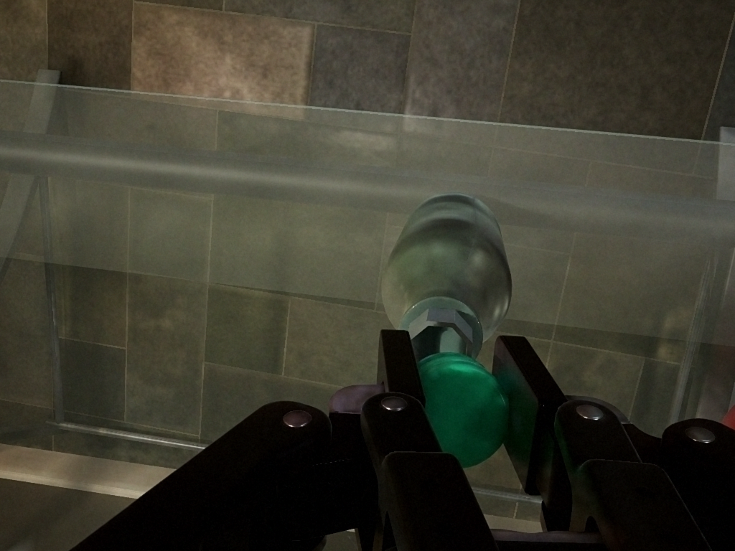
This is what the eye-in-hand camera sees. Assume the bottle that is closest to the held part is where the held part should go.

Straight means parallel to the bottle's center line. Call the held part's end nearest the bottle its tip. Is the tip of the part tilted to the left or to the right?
The tip is tilted to the left.

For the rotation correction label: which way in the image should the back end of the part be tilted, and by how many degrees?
Left, 12°

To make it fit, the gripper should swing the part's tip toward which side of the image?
Right

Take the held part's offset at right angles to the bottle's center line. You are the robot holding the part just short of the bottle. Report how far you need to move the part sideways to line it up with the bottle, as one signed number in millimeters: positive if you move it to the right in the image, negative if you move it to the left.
-3.5 mm

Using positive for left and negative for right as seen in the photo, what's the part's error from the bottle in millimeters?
-3.5 mm

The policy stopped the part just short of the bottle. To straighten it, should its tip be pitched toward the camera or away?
Its tip should be pitched toward the camera.

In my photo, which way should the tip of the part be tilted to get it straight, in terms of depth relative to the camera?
Toward the camera

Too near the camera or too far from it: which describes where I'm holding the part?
Too far from it.
